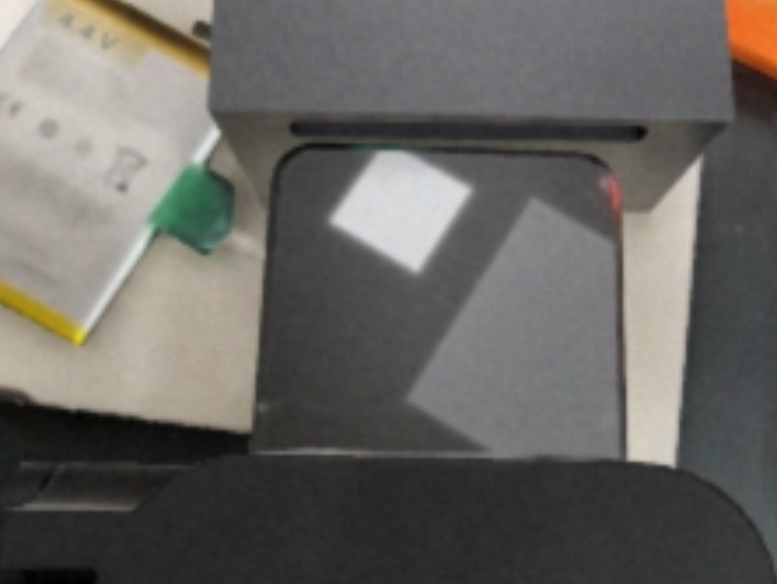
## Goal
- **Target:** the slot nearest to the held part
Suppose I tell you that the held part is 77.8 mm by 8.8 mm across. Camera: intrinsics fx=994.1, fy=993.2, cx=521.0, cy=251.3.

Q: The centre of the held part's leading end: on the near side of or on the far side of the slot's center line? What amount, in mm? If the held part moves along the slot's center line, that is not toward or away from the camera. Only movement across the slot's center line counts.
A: Unclear from this view: probably between 4 mm to the near side and 6 mm to the far side. A closer look or another angle would help.
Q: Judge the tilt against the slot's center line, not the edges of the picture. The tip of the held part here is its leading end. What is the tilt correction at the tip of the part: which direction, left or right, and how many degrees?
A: Left, 2°
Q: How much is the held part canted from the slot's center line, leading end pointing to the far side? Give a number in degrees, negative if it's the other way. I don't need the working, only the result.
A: 2
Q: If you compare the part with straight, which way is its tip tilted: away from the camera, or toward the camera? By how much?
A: Away from the camera, 2 degrees
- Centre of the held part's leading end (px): [449, 150]
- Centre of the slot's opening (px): [471, 131]
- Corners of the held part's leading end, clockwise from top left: [293, 138], [601, 149], [595, 161], [297, 151]
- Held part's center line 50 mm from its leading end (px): [443, 370]
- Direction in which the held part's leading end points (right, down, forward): [0.00, -0.96, 0.27]
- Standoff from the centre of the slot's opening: 3 mm
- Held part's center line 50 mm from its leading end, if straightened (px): [450, 371]
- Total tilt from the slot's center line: 3°
